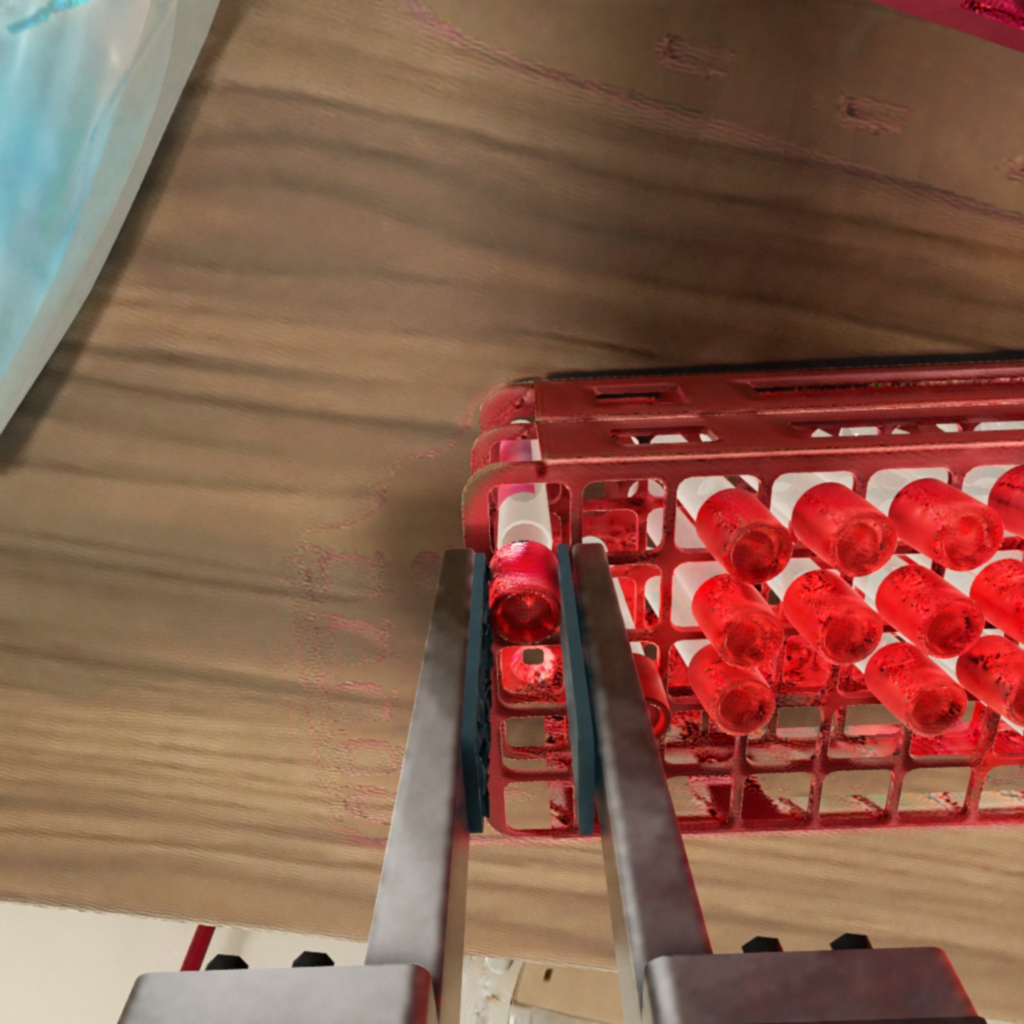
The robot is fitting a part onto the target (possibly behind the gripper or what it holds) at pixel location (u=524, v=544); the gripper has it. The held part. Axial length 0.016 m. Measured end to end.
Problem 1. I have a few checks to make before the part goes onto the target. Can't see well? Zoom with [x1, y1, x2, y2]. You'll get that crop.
[460, 510, 600, 650]
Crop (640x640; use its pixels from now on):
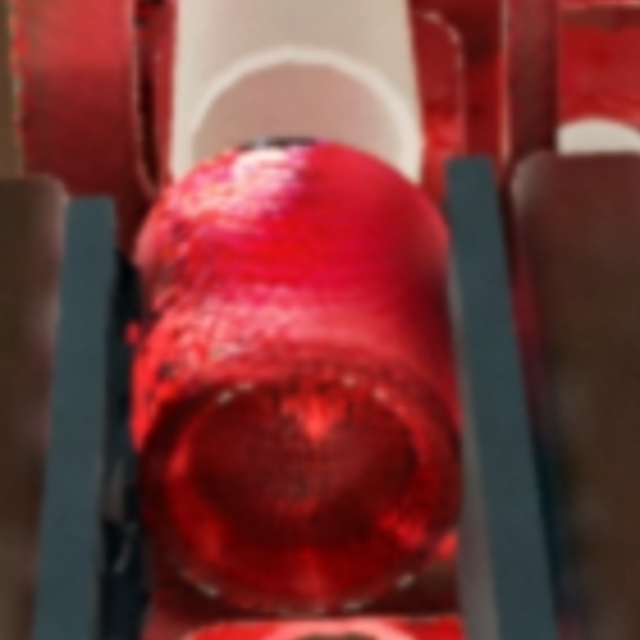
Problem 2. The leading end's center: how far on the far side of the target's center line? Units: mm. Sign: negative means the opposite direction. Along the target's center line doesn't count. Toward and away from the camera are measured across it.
5
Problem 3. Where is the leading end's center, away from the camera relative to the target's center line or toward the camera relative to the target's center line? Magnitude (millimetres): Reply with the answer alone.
Away, 5 mm
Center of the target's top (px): [296, 157]
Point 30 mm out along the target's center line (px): [308, 511]
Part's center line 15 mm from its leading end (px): [301, 468]
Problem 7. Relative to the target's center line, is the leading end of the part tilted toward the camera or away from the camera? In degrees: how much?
Toward, 5°
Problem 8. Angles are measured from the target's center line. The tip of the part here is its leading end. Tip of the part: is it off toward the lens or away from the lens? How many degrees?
Toward the lens, 5°
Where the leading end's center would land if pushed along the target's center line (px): [293, 256]
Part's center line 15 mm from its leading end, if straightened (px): [299, 442]
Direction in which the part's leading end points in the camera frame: [-0.01, -0.48, 0.88]
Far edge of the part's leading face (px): [298, 405]
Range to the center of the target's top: 16.3 cm
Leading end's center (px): [294, 272]
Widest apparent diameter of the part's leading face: 321 px
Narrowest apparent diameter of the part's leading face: 269 px
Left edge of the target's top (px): [169, 161]
